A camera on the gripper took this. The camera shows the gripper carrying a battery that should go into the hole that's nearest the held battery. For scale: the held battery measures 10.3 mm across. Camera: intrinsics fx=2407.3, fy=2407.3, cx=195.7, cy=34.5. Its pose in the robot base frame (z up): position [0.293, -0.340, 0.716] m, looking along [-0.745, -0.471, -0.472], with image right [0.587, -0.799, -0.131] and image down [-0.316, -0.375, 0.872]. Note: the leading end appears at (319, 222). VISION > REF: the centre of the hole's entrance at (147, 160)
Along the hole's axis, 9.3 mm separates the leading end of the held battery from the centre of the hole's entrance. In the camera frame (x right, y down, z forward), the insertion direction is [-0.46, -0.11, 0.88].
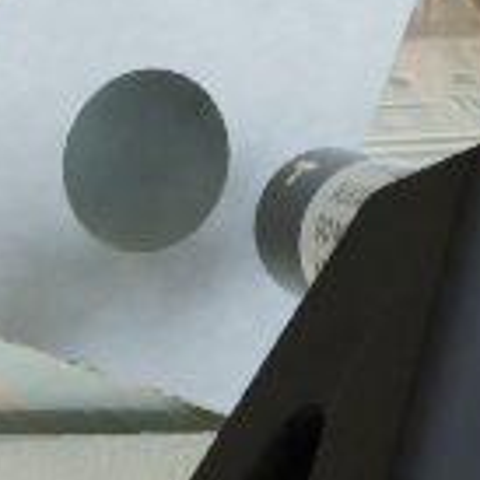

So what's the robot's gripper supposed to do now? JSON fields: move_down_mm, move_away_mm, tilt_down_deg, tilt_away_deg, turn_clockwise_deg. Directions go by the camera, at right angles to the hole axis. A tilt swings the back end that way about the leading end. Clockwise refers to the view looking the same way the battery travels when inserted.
{"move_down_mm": -0.1, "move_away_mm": -8.6, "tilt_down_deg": 0, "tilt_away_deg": 13, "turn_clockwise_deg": 0}
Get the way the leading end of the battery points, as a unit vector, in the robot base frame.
[-0.87, -0.22, -0.45]
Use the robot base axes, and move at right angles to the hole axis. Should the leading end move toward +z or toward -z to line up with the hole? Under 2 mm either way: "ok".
ok
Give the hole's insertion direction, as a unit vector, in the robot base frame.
[-0.89, 0.00, -0.45]
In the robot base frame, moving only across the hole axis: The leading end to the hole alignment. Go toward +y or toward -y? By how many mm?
9 mm +y
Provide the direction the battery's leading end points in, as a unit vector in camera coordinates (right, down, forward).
[-0.28, -0.03, 0.96]
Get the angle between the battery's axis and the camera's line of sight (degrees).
20
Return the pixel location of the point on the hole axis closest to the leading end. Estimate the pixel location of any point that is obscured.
(212, 183)
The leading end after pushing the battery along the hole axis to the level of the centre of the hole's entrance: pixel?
(250, 198)
